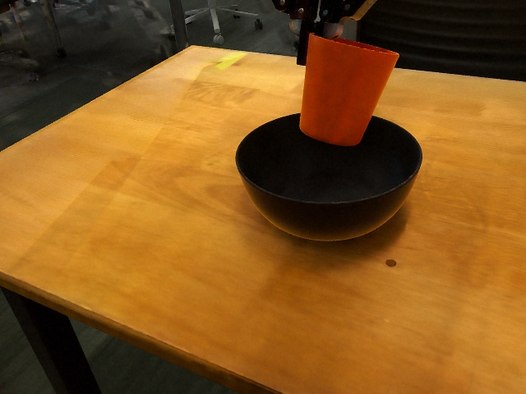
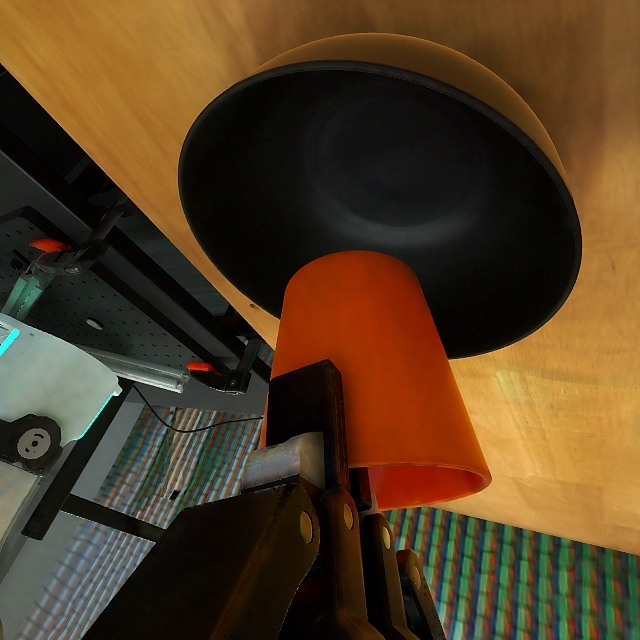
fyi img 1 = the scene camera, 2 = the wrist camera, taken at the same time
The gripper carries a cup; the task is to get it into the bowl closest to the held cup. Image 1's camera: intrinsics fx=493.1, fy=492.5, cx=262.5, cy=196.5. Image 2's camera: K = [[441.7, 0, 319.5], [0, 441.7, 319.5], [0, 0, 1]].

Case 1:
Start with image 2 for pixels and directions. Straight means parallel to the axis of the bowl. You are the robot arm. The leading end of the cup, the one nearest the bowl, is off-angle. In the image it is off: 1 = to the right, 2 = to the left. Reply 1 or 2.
2

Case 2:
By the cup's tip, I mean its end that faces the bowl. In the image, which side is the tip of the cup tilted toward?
Left

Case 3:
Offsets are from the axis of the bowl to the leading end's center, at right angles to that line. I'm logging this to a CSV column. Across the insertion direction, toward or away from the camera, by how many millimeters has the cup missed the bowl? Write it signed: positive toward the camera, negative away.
-1.7

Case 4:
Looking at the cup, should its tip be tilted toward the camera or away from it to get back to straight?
toward

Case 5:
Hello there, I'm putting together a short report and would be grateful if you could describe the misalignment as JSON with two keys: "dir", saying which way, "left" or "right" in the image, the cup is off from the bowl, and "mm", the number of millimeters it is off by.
{"dir": "right", "mm": 1.2}
